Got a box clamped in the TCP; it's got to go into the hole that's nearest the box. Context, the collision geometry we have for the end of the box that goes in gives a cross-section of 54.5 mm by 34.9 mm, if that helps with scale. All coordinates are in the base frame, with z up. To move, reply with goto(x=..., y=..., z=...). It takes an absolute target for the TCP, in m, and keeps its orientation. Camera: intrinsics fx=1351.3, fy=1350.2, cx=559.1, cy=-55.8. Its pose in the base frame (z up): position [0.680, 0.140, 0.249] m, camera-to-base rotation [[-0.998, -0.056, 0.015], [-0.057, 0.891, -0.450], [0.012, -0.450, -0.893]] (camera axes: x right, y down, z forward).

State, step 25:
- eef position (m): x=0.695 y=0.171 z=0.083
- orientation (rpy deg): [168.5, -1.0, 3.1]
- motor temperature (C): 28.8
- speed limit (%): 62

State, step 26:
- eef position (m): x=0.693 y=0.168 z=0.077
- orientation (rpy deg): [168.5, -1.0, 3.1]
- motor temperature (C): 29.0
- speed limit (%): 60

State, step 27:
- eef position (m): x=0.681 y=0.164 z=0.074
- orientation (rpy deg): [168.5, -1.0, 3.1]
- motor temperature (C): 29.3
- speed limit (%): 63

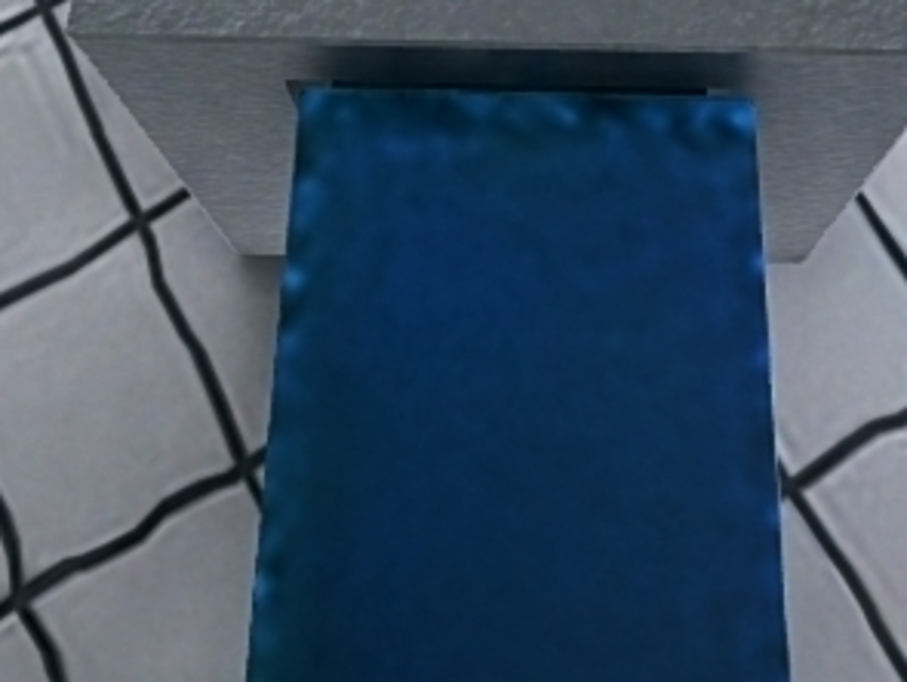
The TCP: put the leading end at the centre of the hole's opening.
goto(x=0.683, y=0.163, z=0.070)
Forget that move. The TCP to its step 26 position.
goto(x=0.693, y=0.168, z=0.077)
